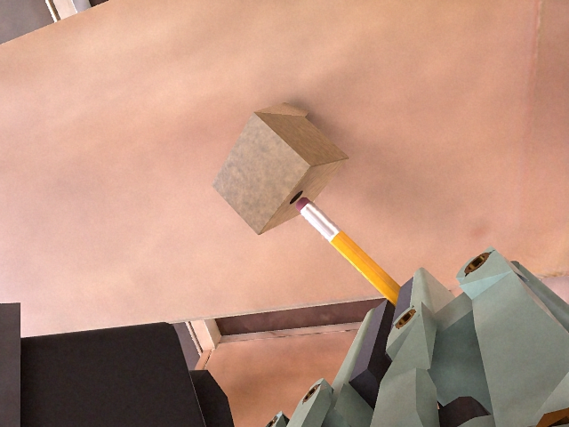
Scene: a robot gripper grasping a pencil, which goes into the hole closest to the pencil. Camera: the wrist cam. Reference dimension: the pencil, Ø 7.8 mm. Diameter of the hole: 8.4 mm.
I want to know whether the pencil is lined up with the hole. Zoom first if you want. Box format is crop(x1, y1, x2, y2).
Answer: crop(260, 150, 360, 250)
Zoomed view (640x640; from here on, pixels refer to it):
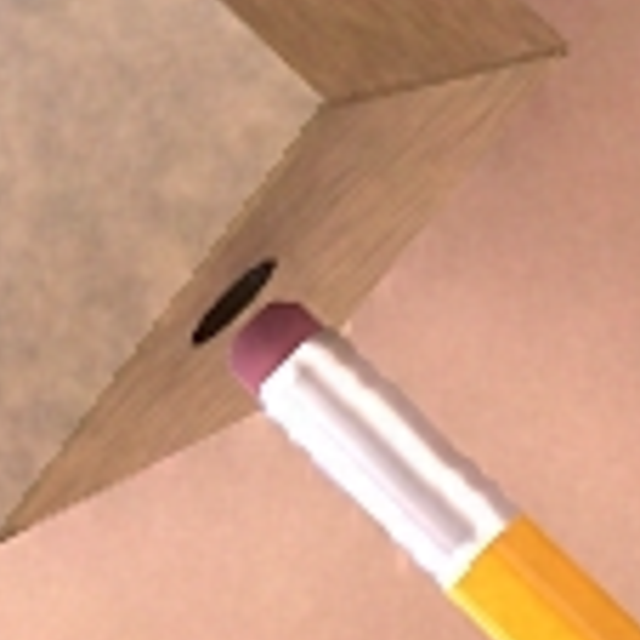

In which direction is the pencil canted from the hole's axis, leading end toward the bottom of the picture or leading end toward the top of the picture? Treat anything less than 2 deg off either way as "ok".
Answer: ok

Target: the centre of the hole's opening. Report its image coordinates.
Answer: (233, 303)

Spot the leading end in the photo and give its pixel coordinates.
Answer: (253, 326)

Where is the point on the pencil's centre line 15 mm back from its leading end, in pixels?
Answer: (409, 478)

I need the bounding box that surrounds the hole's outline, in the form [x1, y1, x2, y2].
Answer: [190, 258, 276, 346]

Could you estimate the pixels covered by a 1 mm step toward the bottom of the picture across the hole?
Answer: 14.3

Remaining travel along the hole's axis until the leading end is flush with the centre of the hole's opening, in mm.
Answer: 3 mm

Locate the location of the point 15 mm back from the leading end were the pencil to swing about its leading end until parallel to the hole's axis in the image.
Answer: (408, 479)

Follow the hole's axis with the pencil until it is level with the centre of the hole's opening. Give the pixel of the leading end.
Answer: (228, 300)
